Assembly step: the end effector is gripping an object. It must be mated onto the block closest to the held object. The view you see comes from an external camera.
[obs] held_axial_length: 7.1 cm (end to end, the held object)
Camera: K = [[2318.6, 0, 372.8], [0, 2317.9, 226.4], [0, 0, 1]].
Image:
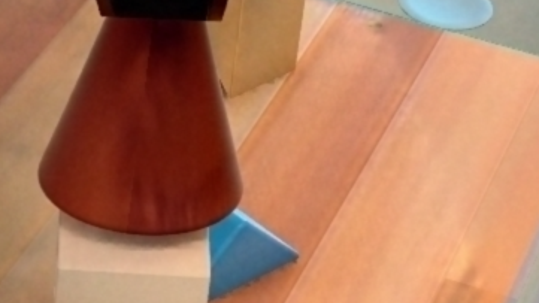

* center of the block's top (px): (134, 225)
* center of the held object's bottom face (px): (140, 185)
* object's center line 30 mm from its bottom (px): (153, 45)
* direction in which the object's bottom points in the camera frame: [-0.13, 0.86, 0.50]
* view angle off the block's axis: 54°
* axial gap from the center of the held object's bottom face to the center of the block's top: 2.4 mm
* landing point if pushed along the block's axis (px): (139, 196)
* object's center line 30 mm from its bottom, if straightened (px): (153, 53)
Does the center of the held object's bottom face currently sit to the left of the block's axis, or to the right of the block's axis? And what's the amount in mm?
right, 0.4 mm
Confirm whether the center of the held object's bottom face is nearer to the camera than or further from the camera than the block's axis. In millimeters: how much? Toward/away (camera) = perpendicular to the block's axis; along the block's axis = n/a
further, 9.7 mm
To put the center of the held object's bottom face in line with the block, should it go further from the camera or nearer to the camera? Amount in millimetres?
nearer, 9.7 mm
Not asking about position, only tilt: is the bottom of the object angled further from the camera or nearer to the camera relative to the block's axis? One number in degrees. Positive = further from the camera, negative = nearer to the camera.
-6
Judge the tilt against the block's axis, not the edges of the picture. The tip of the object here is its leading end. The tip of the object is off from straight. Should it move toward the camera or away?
away
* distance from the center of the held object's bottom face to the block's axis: 9.7 mm
